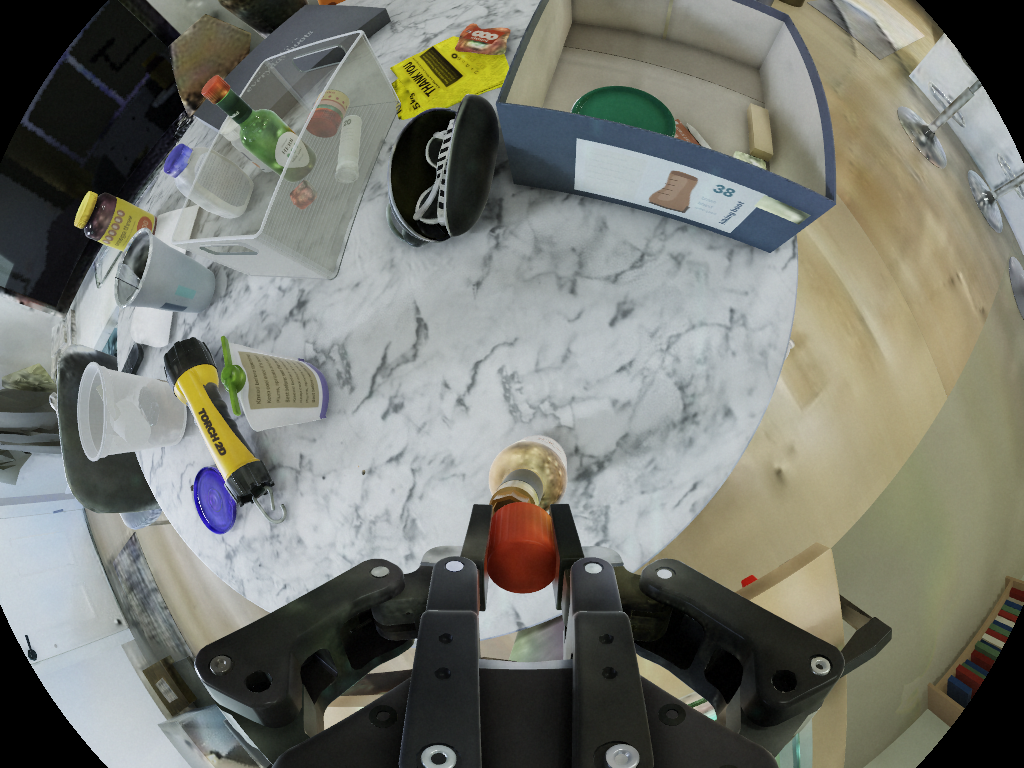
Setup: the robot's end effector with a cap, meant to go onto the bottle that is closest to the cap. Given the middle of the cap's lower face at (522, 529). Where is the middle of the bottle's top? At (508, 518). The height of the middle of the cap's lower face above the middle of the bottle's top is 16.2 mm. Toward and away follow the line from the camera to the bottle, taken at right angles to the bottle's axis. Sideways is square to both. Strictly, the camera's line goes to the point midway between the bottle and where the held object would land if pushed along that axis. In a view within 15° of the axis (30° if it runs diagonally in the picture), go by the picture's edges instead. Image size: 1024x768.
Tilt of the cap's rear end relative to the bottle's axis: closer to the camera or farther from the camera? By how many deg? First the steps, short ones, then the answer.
Leading end at (522, 529)
20 mm back along its center line: (521, 562)
If it were straight, that would be at (515, 548)
The difference has a component of 11.4 px farther from the camera
At about 2.95 px/mm, that's 11.4 / 2.95 = 3.9 mm
Its rear end leans asin(3.9 / 20) = 11° that way, so its leading end points closer to the camera
So: Farther, 11°

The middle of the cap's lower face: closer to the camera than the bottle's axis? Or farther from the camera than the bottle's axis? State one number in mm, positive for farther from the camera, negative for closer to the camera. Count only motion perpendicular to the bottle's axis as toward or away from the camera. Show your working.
Leading end at (522, 529), bottle at (508, 518)
Gap along the axis ≈ 16.2 mm
Pushed straight on, it lands at (526, 517)
Its miss has a component of 7.2 px closer to the camera
Scale that way ≈ 2.38 px/mm
Offset = 7.2 / 2.38 = 3.0 mm
So: -3.0

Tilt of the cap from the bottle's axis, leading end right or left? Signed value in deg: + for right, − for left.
-10

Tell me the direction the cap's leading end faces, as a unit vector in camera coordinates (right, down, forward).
[0.03, -0.17, 0.98]

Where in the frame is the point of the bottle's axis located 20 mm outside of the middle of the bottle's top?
(500, 533)

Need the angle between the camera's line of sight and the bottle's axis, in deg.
17°

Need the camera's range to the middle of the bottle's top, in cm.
15.6 cm

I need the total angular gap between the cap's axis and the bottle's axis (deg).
15°
